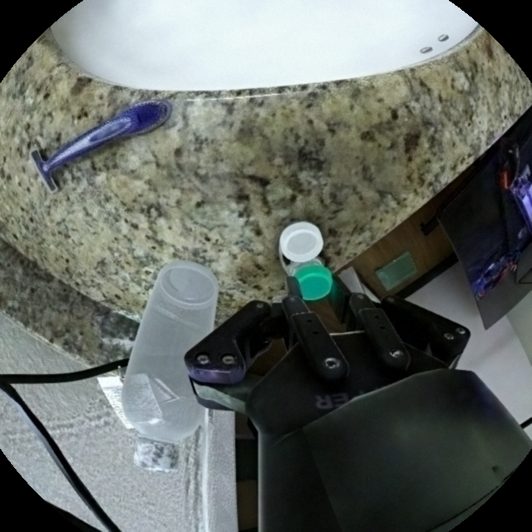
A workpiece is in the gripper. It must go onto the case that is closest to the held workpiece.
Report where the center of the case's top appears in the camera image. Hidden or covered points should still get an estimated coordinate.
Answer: (307, 273)

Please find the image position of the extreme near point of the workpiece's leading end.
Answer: (308, 265)

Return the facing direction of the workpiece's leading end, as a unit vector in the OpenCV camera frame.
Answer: [-0.01, -0.67, 0.74]

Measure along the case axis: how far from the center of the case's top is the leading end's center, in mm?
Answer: 11.8 mm

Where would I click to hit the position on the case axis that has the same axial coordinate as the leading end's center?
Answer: (309, 284)

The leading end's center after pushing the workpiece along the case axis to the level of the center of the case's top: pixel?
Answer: (309, 269)

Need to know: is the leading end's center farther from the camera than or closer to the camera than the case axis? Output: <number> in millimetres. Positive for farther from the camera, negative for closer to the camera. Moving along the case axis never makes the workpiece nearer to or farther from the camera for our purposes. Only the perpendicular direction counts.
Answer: -4.8

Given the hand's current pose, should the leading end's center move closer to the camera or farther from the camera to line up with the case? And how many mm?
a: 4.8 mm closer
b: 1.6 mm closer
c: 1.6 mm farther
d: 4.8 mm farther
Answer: d

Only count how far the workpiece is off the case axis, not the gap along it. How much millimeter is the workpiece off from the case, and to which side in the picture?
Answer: 2.3 mm to the right

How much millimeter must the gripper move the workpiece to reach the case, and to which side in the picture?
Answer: 2.3 mm to the left

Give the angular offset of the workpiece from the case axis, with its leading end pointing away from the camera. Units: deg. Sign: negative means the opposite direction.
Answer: 2

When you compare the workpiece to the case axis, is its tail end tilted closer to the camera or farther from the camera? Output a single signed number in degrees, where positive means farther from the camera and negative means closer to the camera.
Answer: -2
